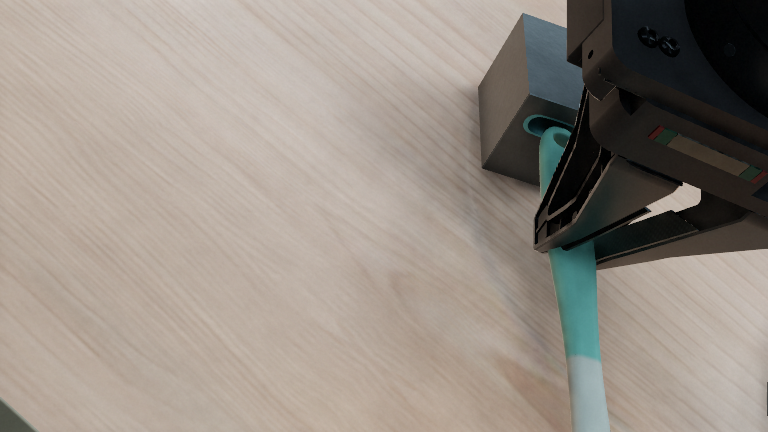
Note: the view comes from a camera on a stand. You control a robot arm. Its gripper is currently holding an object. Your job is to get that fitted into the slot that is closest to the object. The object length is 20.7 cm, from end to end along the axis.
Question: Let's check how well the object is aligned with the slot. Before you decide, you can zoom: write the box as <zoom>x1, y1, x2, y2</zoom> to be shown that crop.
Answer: <zoom>490, 80, 600, 190</zoom>
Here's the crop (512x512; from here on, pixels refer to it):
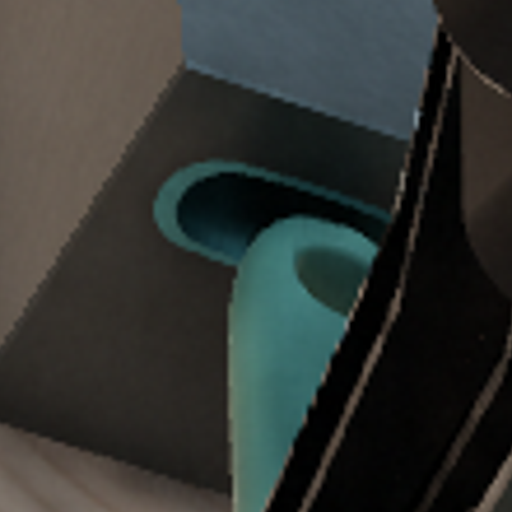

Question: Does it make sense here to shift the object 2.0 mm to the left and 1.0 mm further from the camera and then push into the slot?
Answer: Yes. It's already straight, so go ahead.
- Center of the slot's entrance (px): (289, 231)
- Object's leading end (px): (318, 236)
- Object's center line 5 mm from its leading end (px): (323, 281)
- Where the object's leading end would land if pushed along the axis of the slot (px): (316, 218)
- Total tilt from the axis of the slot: 2°
